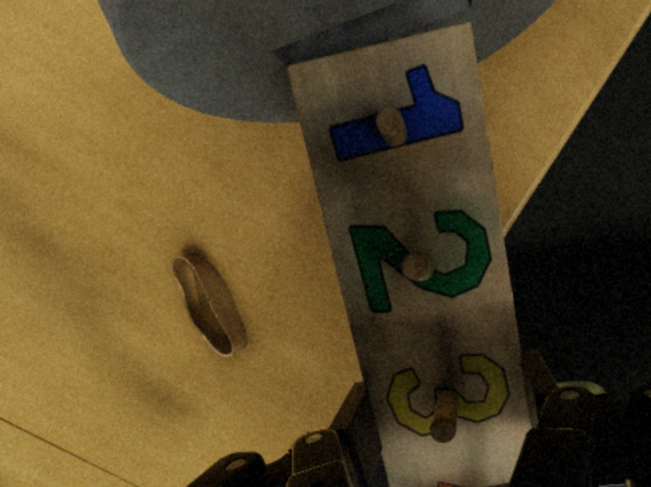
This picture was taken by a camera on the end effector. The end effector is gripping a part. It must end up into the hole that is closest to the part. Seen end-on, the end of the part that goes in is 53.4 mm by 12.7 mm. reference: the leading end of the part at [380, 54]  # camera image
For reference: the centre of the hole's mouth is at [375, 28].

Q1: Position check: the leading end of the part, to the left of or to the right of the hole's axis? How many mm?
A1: left, 0.6 mm
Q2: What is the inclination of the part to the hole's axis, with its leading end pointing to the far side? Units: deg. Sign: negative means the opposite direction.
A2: 5
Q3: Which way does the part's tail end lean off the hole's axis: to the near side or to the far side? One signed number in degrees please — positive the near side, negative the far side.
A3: 5
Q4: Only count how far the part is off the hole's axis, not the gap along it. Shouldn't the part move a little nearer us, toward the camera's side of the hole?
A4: Yes
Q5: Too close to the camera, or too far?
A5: Too far.
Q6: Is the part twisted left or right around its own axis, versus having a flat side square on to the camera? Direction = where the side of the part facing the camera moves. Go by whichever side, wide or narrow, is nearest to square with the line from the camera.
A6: left
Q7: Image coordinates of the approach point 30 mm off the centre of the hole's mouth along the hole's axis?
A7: [408, 142]
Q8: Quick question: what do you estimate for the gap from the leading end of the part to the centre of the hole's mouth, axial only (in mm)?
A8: 5.5 mm
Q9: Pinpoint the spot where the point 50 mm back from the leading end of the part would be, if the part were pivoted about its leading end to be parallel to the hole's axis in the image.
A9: [432, 228]
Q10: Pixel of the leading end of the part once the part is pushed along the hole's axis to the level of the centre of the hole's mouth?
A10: [374, 32]
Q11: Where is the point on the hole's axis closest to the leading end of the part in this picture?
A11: [381, 50]
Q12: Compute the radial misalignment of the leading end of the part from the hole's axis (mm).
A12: 2.1 mm
